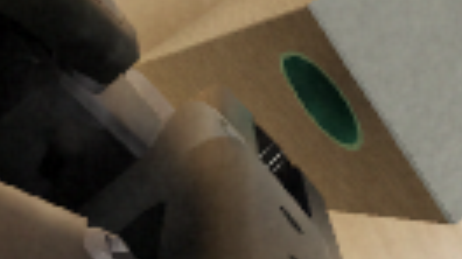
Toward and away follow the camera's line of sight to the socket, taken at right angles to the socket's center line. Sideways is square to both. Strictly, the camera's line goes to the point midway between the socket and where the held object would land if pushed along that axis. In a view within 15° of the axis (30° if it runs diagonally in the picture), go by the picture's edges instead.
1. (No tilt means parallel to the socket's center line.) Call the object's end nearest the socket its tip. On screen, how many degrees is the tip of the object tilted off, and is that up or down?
7°, up
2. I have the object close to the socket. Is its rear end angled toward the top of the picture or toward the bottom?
Bottom
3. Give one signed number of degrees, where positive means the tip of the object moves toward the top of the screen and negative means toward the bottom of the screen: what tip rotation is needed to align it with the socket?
-7
